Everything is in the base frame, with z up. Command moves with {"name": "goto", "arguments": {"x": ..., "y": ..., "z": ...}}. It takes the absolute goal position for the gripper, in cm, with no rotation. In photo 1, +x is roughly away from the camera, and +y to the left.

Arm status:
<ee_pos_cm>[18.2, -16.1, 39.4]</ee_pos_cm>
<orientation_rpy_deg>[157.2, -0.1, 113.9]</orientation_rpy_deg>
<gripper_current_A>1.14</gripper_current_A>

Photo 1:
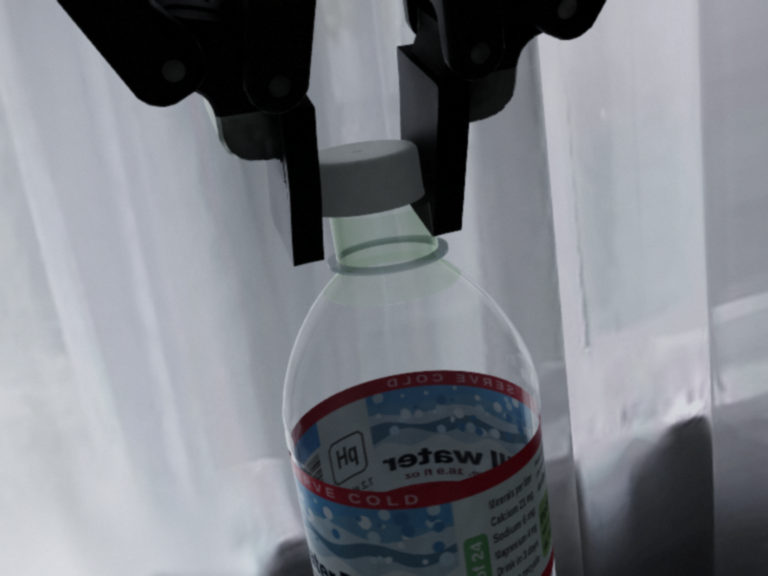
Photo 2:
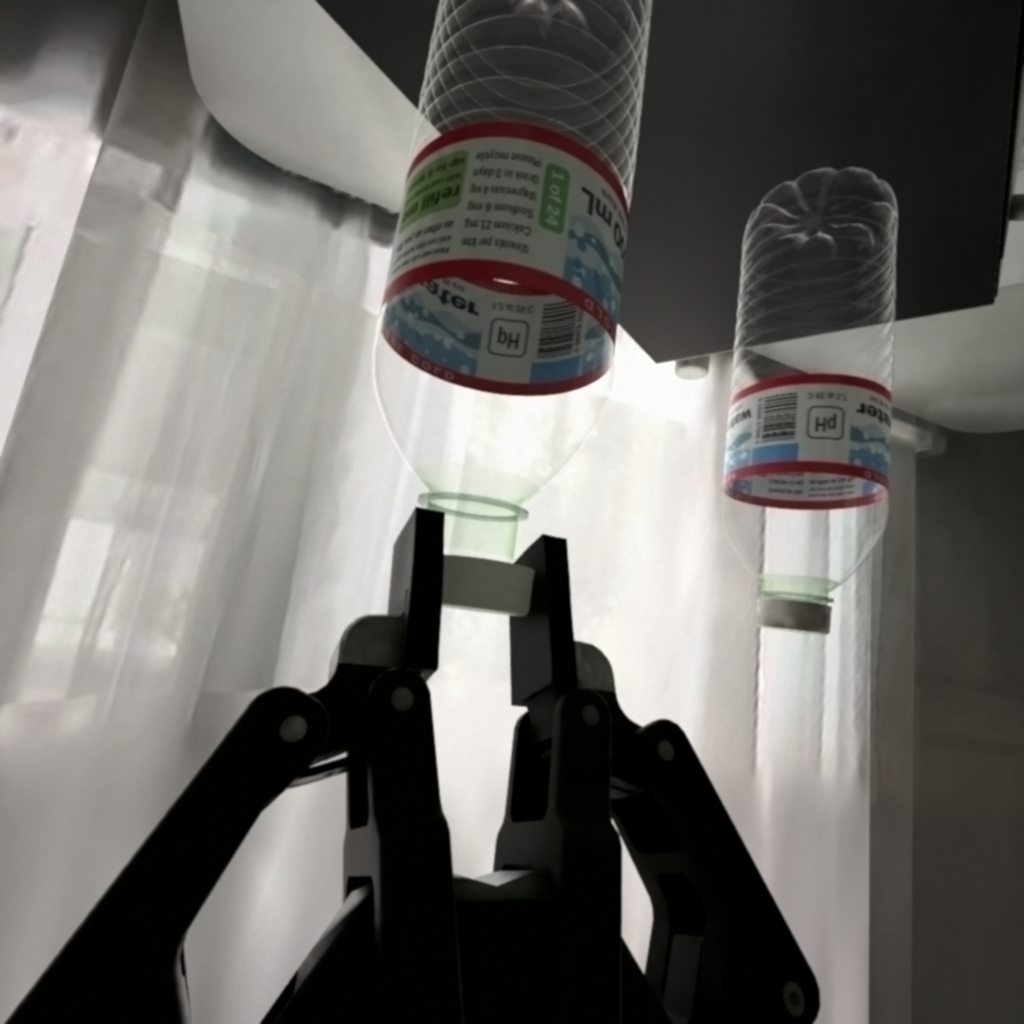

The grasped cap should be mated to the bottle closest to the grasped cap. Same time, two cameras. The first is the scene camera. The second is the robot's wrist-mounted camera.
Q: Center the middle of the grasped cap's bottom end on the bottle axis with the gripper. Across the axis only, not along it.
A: {"name": "goto", "arguments": {"x": 18.4, "y": -16.4, "z": 39.4}}
